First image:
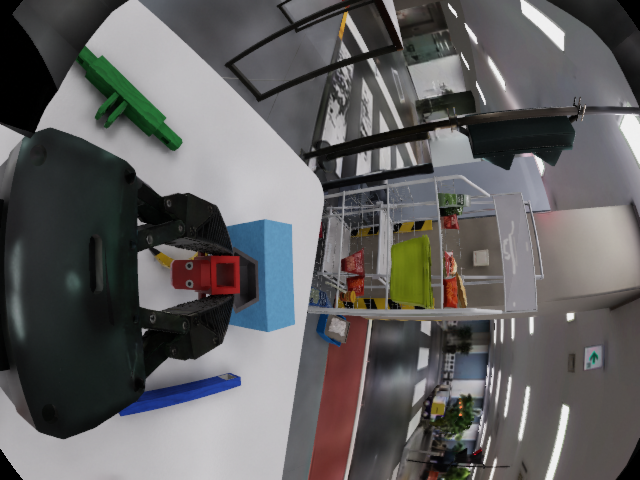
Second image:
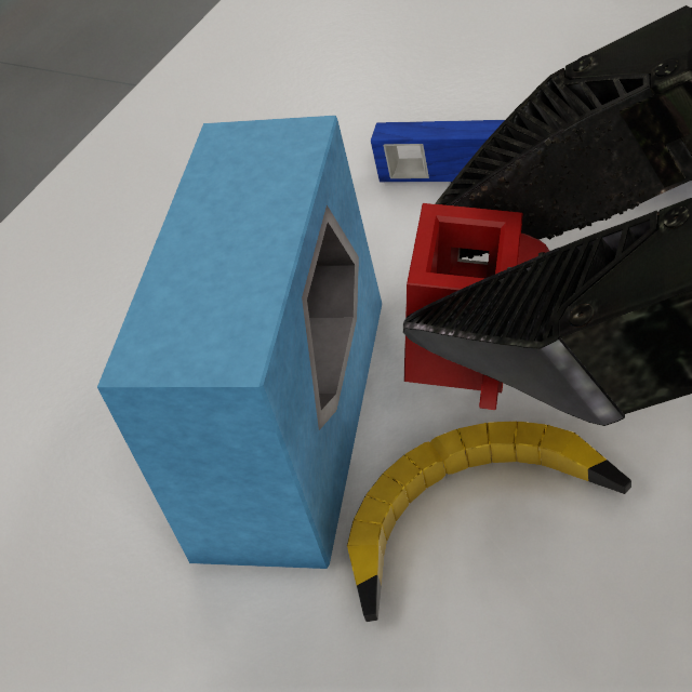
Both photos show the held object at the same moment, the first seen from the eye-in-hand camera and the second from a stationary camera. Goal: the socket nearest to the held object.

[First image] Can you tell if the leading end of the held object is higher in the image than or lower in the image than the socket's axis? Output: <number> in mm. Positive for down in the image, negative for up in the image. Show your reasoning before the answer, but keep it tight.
Leading end at (229, 274), socket at (242, 280)
Gap along the axis ≈ 23.7 mm
Pushed straight in, it lands at (250, 274)
Its miss has a component of 6.3 px up in the image
Scale that way ≈ 1.14 px/mm
Offset = 6.3 / 1.14 = 5.5 mm
=> -5.5
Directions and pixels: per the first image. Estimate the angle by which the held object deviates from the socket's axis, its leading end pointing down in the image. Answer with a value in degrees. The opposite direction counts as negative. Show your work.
Leading end at (229, 274)
30 mm back along its center line: (194, 274)
If it were straight, that would be at (197, 275)
The difference has a component of 0.5 px up in the image
At about 1.36 px/mm, that's 0.5 / 1.36 = 0.4 mm
Its back end leans asin(0.4 / 30) = 1° that way, so its leading end points down in the image
=> 1
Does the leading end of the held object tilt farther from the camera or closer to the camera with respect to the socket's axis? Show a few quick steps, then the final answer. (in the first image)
Leading end at (229, 274)
30 mm back along its center line: (194, 274)
If it were straight, that would be at (197, 275)
The difference has a component of 3.7 px farther from the camera
At about 0.69 px/mm, that's 3.7 / 0.69 = 5.4 mm
Its back end leans asin(5.4 / 30) = 10° that way, so its leading end points closer to the camera
=> Closer
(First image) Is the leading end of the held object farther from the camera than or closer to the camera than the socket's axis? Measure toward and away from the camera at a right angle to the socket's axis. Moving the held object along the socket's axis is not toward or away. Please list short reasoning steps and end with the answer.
The first image: leading end at (229, 274), socket at (242, 280)
The second image: leading end at (412, 293), socket at (331, 308)
Let g be the gap along the axis, d the offset away from the first image's camera, and s the offset downward in the first image
s ≈ -5.5 mm
In the first image it looks 10.3 mm out along the axis: 0.75 g + 0.66 d + 0.01 s = 10.3
In the second image it looks -3.4 mm across the axis (down is positive): 0.68 d - 0.73 s = -3.4
Solving: g = 23.4 mm, d = -10.9 mm
=> Closer
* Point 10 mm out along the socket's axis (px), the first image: (233, 281)
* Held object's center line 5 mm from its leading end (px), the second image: (433, 295)
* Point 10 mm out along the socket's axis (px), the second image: (369, 308)
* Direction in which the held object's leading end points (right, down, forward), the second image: [-0.99, -0.11, 0.13]
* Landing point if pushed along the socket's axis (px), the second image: (318, 295)
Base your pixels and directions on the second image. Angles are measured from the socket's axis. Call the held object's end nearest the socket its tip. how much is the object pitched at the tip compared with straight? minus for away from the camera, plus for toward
+7°
